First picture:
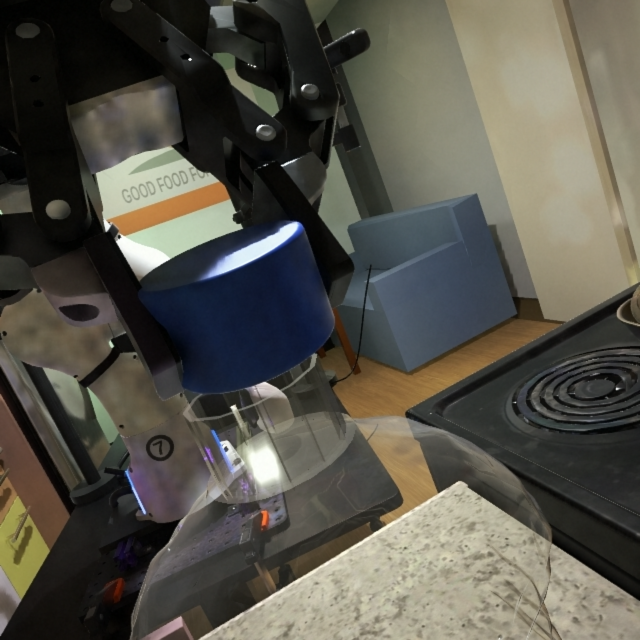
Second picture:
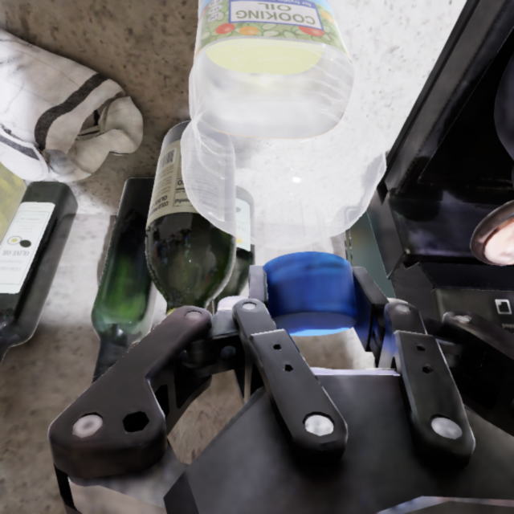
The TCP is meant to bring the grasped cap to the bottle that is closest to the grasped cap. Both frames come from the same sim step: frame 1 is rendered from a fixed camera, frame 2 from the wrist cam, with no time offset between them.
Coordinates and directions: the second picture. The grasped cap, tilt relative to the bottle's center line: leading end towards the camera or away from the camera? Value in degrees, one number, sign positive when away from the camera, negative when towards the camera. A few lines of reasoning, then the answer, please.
Leading end at (305, 270)
20 mm back along its center line: (307, 311)
If it were straight, that would be at (310, 308)
The difference has a component of 3.5 px away from the camera
At about 1.04 px/mm, that's 3.5 / 1.04 = 3.4 mm
Its tail end leans asin(3.4 / 20) = 10° that way, so its leading end points towards the camera
Answer: -10
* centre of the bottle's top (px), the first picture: (250, 383)
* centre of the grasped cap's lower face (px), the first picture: (257, 347)
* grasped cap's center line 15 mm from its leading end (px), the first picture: (235, 295)
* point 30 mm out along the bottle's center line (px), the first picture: (201, 273)
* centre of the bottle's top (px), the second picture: (292, 258)
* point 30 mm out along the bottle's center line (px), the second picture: (298, 315)
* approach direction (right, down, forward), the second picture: [-0.03, -0.81, 0.58]
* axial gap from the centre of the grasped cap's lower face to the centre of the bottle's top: 7.2 mm
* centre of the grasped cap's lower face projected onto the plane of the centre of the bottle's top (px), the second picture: (303, 257)
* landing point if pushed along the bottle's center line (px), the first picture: (268, 373)

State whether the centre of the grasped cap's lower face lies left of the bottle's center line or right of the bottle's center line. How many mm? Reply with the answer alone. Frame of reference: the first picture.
5.1 mm right
